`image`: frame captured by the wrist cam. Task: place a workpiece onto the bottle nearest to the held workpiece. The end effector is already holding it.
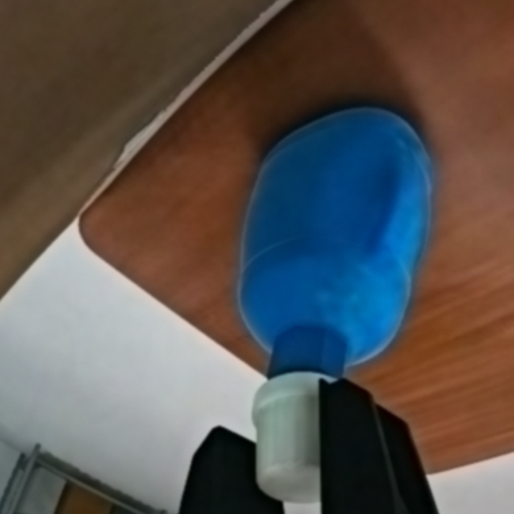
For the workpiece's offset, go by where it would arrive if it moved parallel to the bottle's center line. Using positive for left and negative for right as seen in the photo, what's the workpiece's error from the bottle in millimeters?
-0.6 mm
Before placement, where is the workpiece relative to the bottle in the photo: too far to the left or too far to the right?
It's too far to the right.
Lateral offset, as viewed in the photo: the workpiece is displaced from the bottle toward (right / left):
Right
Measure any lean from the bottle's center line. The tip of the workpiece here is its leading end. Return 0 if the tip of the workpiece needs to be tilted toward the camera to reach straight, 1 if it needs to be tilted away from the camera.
0
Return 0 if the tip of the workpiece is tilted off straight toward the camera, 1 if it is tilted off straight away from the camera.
1
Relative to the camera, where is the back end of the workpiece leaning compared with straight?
Toward the camera
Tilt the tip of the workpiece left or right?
Right
